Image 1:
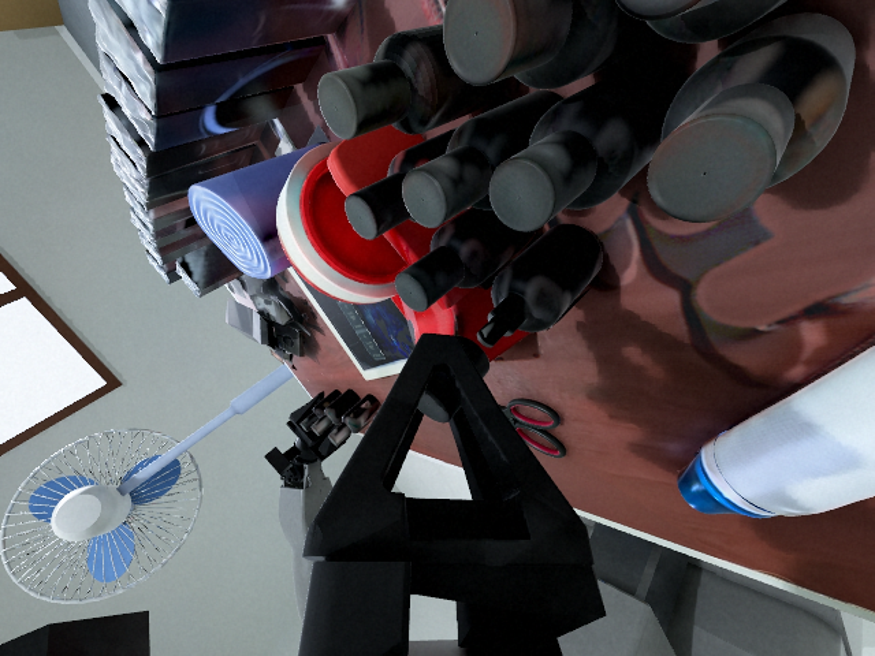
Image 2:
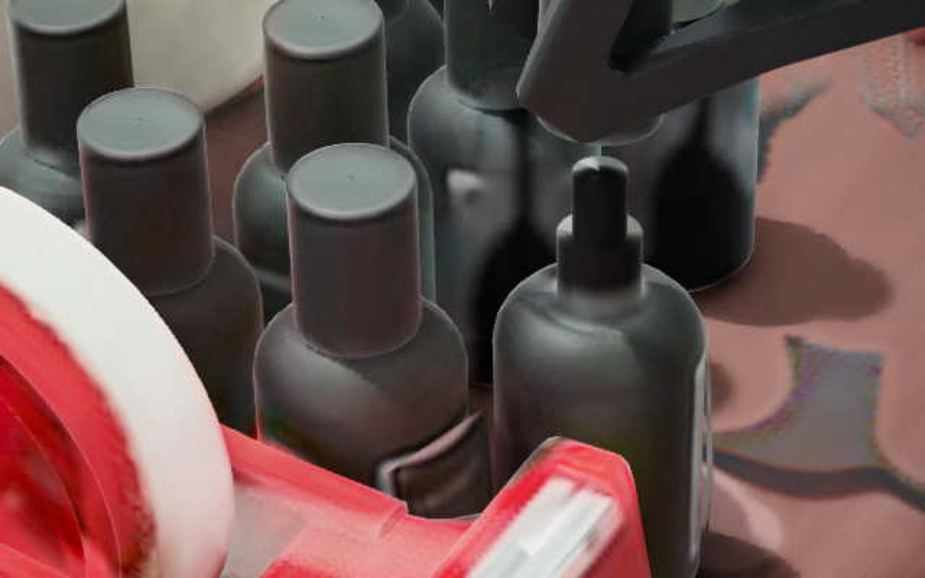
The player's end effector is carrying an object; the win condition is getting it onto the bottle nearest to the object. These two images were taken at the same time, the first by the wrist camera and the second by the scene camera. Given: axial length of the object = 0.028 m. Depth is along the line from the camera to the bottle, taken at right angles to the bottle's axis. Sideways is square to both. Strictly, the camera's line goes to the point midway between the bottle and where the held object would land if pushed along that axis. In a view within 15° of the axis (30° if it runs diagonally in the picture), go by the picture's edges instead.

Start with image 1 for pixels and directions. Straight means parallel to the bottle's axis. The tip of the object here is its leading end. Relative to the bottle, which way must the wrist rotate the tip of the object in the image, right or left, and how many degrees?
Right, 3.4 degrees
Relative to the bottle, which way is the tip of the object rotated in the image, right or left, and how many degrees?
Left, 3.4 degrees
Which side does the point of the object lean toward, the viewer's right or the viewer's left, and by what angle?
The viewer's left, 3.4°
